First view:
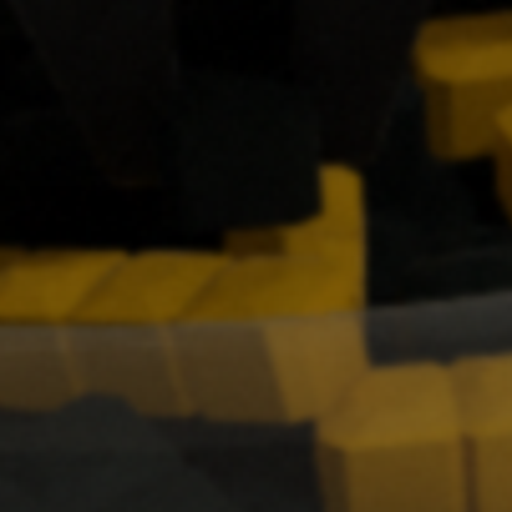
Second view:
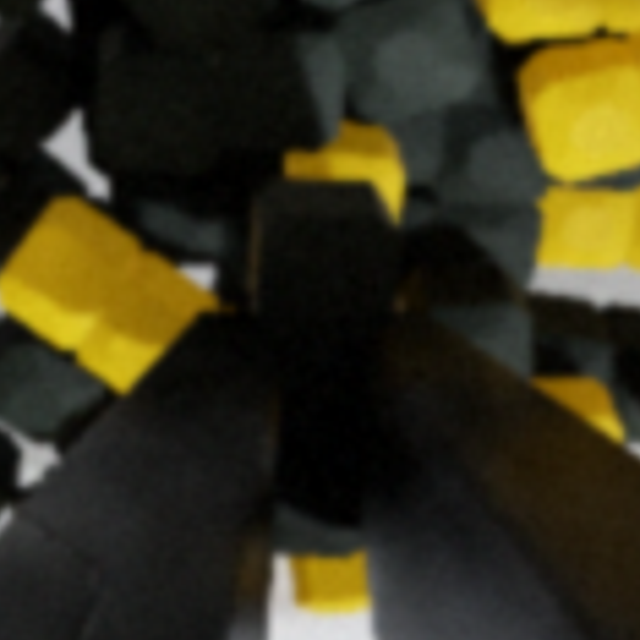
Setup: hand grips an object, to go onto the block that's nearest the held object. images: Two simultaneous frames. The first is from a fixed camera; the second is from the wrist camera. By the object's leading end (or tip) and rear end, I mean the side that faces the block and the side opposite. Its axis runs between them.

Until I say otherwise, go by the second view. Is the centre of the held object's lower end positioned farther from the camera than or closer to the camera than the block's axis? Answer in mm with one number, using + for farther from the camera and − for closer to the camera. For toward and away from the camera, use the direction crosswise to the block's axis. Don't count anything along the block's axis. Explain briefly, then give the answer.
The second view: leading end at [309, 346], block at [338, 256]
The first view: leading end at [241, 141], block at [290, 220]
Let g be the gap along the axis, d the offset away from the second view's camera, and s the offset to the right in the second view
s ≈ -3.0 mm
In the second view it looks 5.3 mm out along the axis: 0.5 g + 0.87 d + 0.02 s = 5.3
In the first view it looks 4.5 mm out along the axis: 0.85 g - 0.51 d + 0.13 s = 4.5
Solving: g = 7.0 mm, d = 2.1 mm
Answer: 2.1

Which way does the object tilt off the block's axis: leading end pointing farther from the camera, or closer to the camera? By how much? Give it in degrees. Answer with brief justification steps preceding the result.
Leading end at [309, 346]
10 mm back along its center line: [323, 419]
If it were straight, that would be at [324, 436]
The difference has a component of 16.8 px closer to the camera
At about 13.96 px/mm, that's 16.8 / 13.96 = 1.2 mm
Its rear end leans asin(1.2 / 10) = 7° that way, so its leading end points farther from the camera
Answer: Farther, 7 deg

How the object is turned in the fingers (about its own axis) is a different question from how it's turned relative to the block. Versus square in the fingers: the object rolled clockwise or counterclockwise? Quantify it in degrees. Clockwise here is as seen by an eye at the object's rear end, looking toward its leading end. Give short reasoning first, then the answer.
Across its leading end, its midline runs from [244, 343] to [374, 349]
Square in the fingers, that would run from [244, 345] to [375, 346]
So it's rolled about 2° clockwise
Answer: Clockwise, 2 deg
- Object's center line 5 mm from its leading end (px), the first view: [233, 57]
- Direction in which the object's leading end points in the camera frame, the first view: [0.09, 0.92, 0.38]
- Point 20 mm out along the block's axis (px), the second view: [375, 427]
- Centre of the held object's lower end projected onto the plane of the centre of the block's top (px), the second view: [300, 291]
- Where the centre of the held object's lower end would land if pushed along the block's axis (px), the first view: [248, 250]

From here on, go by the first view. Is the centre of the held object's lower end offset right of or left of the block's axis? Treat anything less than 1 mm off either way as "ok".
Left

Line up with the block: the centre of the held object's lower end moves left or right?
Right
